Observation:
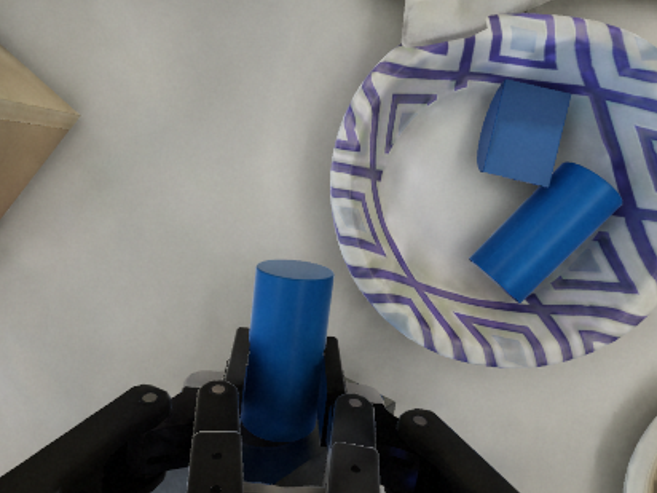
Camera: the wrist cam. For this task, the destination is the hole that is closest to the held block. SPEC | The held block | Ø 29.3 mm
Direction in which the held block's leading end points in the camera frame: [-0.11, 0.99, 0.12]
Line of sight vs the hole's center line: 58°
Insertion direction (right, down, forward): [-0.12, 0.99, 0.12]

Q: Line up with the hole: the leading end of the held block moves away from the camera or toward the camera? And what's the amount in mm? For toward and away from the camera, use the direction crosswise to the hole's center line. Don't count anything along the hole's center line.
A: Away, 0.4 mm
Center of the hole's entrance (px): (263, 422)

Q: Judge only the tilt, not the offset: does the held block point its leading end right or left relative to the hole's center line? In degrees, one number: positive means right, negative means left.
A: 1
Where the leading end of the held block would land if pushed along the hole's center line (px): (278, 424)
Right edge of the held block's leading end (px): (316, 422)
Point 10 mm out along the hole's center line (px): (266, 398)
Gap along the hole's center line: 2.4 mm

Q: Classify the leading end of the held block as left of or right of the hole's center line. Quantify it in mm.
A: Right, 5.6 mm
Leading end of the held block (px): (278, 418)
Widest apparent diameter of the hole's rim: 77 px
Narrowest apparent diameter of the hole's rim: 46 px

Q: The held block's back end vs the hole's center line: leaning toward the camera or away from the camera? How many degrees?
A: 0°

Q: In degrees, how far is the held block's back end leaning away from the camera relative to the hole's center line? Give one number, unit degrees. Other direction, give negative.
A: 0
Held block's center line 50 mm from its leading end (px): (292, 294)
